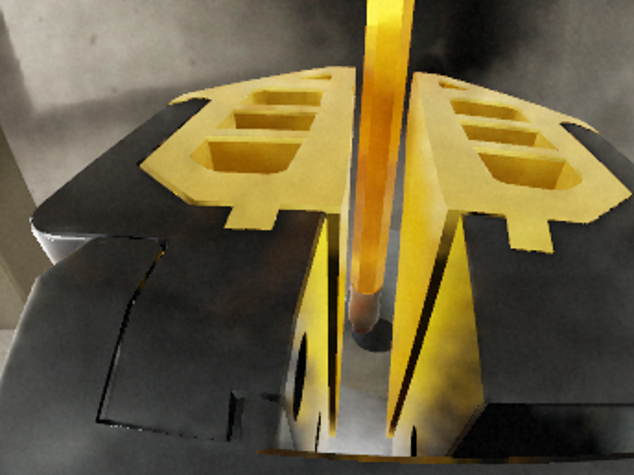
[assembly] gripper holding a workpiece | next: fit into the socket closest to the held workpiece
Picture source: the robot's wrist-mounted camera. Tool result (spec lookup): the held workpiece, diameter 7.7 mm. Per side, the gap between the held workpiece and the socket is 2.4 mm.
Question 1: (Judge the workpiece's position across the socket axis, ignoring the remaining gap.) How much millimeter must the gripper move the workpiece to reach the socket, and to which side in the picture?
3.7 mm to the right

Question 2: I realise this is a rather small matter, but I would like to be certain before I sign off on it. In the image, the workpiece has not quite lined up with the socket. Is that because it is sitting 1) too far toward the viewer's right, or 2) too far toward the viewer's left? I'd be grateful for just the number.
2

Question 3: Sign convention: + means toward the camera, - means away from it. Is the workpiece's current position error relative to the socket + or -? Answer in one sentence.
The error is -.

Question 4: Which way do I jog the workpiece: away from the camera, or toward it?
toward

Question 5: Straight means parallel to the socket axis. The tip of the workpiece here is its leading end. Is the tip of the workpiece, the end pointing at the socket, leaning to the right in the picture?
Yes

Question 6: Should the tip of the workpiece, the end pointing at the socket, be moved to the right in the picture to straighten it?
No

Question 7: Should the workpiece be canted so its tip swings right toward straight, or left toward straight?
Left

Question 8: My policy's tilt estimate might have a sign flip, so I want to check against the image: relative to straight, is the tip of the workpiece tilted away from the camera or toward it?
The tip is tilted away from the camera.

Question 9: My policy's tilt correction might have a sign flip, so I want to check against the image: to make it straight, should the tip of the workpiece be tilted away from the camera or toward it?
The tip should be tilted toward the camera.

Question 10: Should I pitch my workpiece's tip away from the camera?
No.
